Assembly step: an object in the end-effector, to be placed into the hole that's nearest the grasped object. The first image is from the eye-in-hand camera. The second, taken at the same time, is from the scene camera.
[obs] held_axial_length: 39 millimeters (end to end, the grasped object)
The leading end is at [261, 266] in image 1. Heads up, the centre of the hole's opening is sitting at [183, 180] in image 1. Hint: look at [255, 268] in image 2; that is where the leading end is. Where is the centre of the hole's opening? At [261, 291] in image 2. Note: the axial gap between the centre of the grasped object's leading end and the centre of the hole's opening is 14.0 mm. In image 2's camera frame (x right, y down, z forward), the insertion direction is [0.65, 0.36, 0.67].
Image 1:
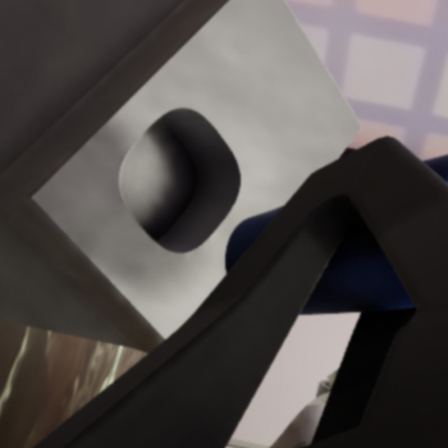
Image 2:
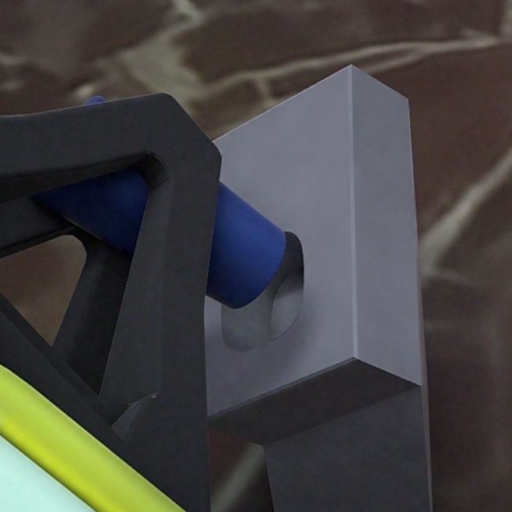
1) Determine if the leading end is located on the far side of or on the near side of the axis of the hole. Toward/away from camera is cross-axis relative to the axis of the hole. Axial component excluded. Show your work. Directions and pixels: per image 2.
Image 2: leading end at [255, 268], hole at [261, 291]
Image 1: leading end at [261, 266], hole at [183, 180]
Let g be the gap along the axis, d the offset away from image 2's camera, and s the offset downward in image 2
s ≈ -3.2 mm
In image 2 it looks 2.4 mm out along the axis: 0.79 g + 0.62 d = 2.4
In image 1 it looks 13.1 mm across the axis (down is positive): -0.98 d + 0.18 s = 13.1
Solving: g = 14.0 mm, d = -14.0 mm
So: near side

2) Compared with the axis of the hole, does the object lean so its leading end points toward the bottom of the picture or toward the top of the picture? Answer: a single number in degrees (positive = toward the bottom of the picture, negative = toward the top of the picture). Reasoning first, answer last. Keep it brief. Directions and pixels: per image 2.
Leading end at [255, 268]
20 mm back along its center line: [161, 208]
If it were straight, that would be at [164, 227]
The difference has a component of 16.3 px toward the top of the picture
At about 6.24 px/mm, that's 16.3 / 6.24 = 2.6 mm
Its tail end leans asin(2.6 / 20) = 7° that way, so its leading end points toward the bottom of the picture
So: 7

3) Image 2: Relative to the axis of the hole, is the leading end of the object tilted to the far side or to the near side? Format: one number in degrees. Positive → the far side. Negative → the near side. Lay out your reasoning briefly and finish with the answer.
If it were straight, the object would be seen about 53° from end-on
It's seen about 65° from end-on
Its tail end leans 65 - 53 = 12° to the far side, so its leading end points to the near side
So: -12
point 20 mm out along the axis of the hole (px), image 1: [261, 183]
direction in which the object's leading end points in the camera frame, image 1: [-0.76, 0.22, 0.61]
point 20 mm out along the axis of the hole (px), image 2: [177, 254]
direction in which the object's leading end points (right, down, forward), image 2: [0.71, 0.51, 0.48]
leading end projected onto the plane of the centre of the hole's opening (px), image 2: [313, 294]
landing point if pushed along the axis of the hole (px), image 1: [208, 258]
